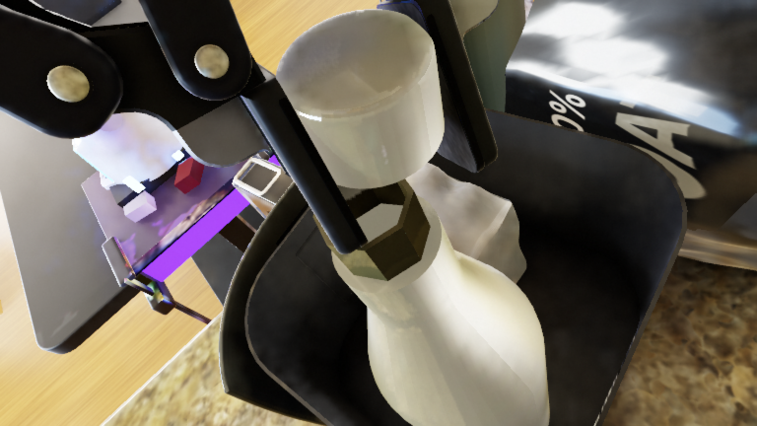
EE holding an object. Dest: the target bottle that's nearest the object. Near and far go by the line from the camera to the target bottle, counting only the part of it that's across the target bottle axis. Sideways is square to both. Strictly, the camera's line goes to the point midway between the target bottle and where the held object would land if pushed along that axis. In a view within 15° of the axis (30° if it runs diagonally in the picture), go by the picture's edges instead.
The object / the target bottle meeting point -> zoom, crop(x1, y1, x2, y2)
crop(160, 40, 510, 390)
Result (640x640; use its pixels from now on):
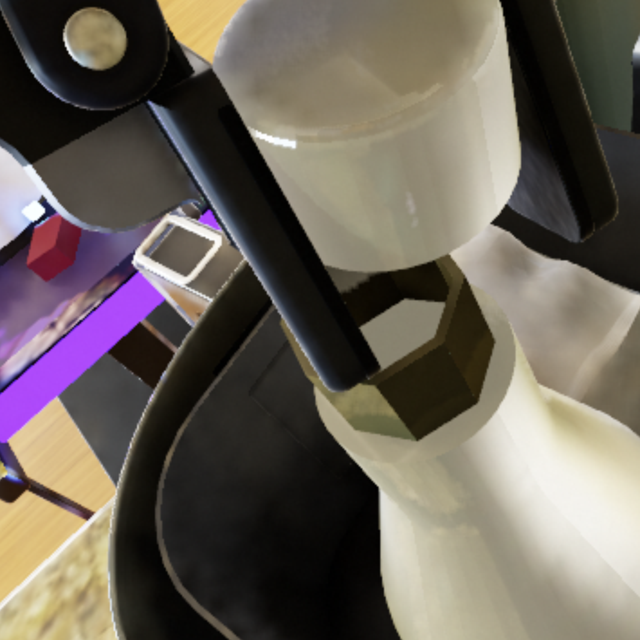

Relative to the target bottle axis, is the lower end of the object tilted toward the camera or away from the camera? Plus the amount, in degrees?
3 degrees away

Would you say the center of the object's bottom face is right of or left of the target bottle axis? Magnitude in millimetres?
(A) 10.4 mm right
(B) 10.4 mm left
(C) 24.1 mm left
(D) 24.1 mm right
A

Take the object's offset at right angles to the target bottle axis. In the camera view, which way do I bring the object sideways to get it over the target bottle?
To the left

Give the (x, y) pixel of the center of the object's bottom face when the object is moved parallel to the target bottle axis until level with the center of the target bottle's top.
(423, 233)

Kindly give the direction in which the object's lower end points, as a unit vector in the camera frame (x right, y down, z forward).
[0.19, 0.53, 0.82]

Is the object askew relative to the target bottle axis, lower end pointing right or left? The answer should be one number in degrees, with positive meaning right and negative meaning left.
-7

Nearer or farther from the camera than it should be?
farther

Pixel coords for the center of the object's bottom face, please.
(390, 166)

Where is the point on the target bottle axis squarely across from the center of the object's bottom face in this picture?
(329, 237)

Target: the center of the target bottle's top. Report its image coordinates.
(369, 298)

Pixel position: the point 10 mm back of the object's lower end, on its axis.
(372, 103)

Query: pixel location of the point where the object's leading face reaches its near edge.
(445, 255)
